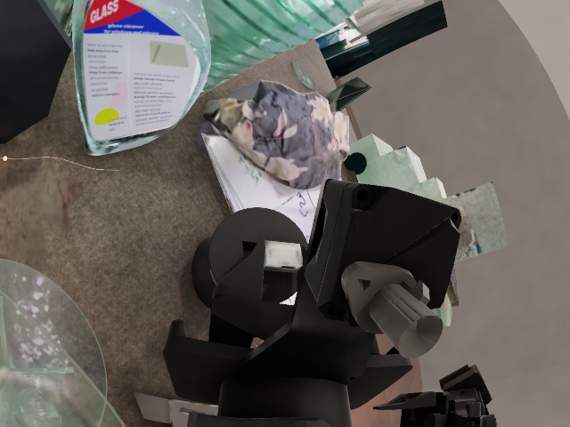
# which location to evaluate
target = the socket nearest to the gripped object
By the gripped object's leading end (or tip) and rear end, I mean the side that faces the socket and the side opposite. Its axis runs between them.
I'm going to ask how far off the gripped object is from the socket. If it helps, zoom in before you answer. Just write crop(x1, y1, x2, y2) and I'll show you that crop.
crop(210, 190, 350, 330)
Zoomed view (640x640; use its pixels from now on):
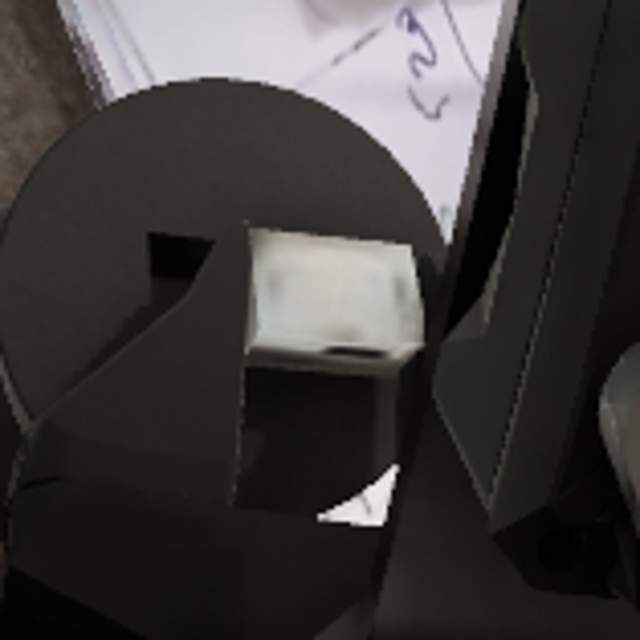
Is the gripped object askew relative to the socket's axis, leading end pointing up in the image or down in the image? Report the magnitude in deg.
5° down
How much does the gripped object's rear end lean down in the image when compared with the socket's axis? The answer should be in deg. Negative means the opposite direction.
-5
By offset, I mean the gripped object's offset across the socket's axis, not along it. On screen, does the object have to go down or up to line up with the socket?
Up
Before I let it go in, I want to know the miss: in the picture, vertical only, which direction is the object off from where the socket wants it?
Down
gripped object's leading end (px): (315,324)
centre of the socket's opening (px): (231,292)
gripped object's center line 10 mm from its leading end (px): (328,303)
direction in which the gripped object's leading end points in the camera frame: [-0.22, 0.48, 0.85]
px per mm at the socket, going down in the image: 5.9
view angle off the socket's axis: 18°
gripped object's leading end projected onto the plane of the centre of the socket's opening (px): (306,335)
